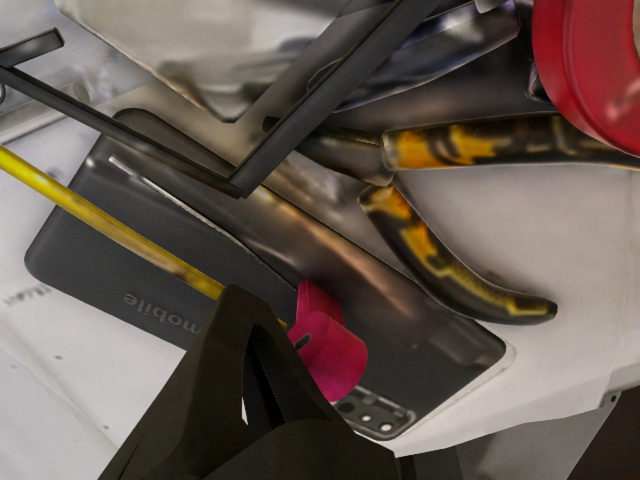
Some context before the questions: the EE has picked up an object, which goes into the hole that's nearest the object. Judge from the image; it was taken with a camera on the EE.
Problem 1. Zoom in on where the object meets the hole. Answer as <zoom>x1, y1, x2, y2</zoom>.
<zoom>240, 280, 340, 380</zoom>
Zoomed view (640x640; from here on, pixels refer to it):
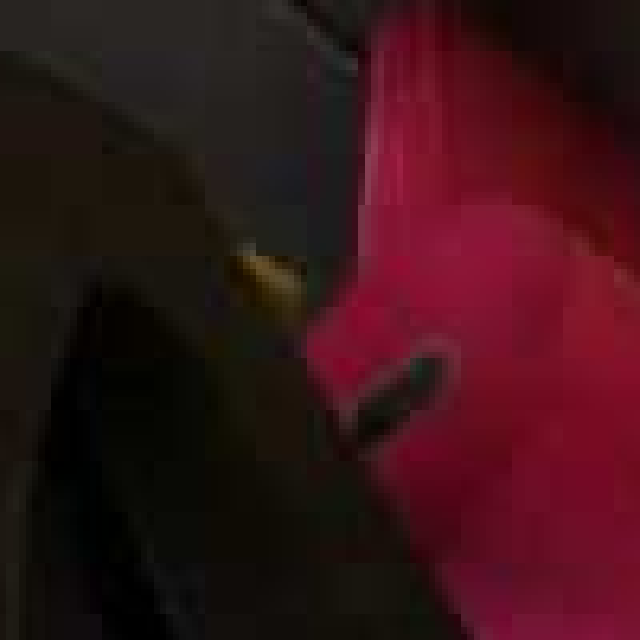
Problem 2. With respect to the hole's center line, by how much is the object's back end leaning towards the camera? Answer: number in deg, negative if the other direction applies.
2
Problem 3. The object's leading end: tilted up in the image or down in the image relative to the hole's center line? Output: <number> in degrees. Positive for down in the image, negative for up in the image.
-2
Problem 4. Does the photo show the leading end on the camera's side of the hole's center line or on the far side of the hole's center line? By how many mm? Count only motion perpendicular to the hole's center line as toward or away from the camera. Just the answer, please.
0.0 mm
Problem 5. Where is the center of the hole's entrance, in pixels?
(398, 401)
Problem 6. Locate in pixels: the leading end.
(267, 321)
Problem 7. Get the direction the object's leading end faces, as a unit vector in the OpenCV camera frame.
[0.71, 0.53, 0.47]
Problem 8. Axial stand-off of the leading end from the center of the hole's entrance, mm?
8.2 mm
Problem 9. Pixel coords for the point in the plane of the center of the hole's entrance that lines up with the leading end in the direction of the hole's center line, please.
(394, 407)
